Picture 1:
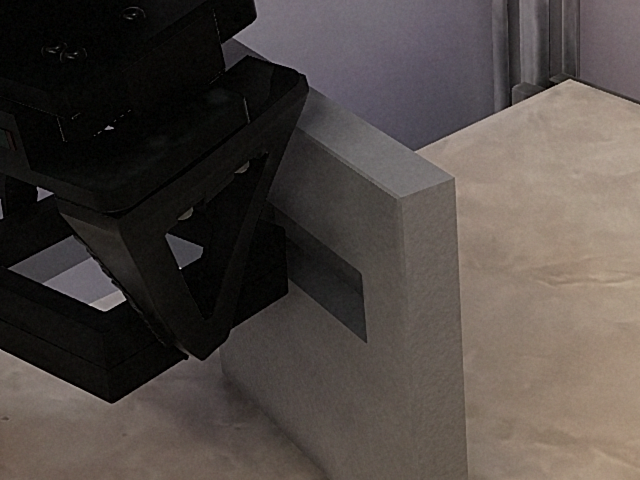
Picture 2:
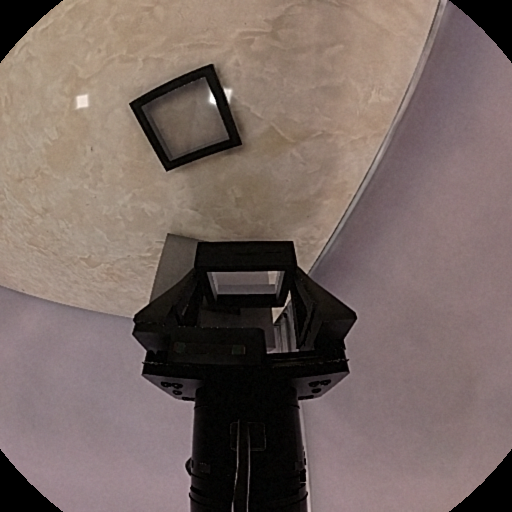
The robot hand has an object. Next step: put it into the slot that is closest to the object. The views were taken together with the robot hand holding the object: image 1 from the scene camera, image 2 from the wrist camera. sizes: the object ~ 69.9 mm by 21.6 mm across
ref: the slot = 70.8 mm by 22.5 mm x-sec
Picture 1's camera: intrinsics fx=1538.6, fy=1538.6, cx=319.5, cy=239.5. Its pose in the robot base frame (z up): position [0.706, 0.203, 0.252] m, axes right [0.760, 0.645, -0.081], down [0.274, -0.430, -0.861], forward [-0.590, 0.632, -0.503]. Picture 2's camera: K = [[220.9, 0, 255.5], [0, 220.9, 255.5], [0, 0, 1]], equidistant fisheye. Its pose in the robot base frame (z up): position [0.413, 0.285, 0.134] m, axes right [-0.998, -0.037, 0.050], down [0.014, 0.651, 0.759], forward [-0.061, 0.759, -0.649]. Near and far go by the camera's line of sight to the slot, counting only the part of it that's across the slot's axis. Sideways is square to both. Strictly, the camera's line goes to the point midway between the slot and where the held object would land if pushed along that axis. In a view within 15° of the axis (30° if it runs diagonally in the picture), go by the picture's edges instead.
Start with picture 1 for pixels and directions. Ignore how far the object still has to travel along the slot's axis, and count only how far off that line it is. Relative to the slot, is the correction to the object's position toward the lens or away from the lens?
Toward the lens

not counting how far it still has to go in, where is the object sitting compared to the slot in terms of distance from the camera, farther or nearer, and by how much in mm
farther, 28.0 mm

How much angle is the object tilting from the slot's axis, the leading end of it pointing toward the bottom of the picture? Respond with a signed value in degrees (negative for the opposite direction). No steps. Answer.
-8

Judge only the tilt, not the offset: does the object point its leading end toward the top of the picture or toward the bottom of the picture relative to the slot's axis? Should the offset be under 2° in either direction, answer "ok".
Up

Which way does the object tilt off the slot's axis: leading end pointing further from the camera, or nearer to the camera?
Further

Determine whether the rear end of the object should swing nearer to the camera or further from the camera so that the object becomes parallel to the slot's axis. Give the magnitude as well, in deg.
Further, 19°
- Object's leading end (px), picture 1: (198, 226)
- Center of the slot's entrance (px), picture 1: (297, 255)
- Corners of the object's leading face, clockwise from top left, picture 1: (112, 163), (286, 226), (290, 293), (119, 226)
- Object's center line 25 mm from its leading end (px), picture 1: (137, 260)
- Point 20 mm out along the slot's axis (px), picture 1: (235, 278)
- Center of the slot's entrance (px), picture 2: (209, 300)
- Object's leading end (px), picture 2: (246, 298)
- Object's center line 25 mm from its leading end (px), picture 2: (246, 285)
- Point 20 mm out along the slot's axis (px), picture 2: (213, 290)
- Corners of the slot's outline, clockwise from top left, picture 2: (174, 284), (243, 295), (244, 315), (171, 304)
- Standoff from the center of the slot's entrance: 14.9 mm
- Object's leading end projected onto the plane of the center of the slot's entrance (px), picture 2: (241, 305)
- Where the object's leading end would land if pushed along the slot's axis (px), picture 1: (242, 210)
